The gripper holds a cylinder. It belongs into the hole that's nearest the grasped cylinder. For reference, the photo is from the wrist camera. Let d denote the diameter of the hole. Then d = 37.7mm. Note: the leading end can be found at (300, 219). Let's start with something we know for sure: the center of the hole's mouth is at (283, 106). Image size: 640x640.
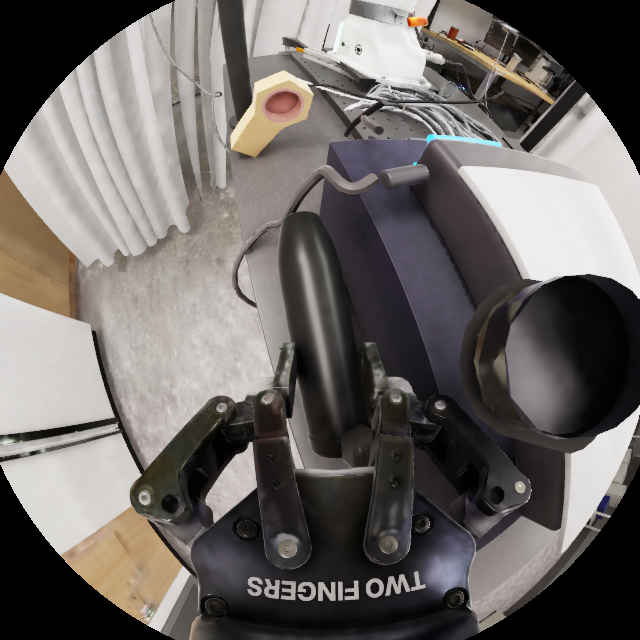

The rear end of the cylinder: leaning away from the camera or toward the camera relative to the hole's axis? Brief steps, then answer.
If it were straight, the cylinder would be seen about 56° from end-on
It's seen about 63° from end-on
Its rear end leans 63 - 56 = 7° away from the camera, so its leading end points toward the camera
Answer: away
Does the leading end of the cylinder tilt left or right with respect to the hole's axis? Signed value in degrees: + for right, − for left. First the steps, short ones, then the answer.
Leading end at (300, 219)
50 mm back along its center line: (313, 291)
If it were straight, that would be at (318, 288)
The difference has a component of 6.1 px left
At about 1.67 px/mm, that's 6.1 / 1.67 = 3.7 mm
Its rear end leans asin(3.7 / 50) = 4° that way, so its leading end points right
Answer: 4
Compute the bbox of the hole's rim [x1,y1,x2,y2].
[264, 91, 301, 120]
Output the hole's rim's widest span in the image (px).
37 px
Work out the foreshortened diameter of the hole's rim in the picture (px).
28 px
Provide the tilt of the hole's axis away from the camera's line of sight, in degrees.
29°
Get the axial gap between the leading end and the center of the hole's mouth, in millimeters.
152.4 mm
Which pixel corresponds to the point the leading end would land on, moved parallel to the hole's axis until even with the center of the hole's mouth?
(270, 109)
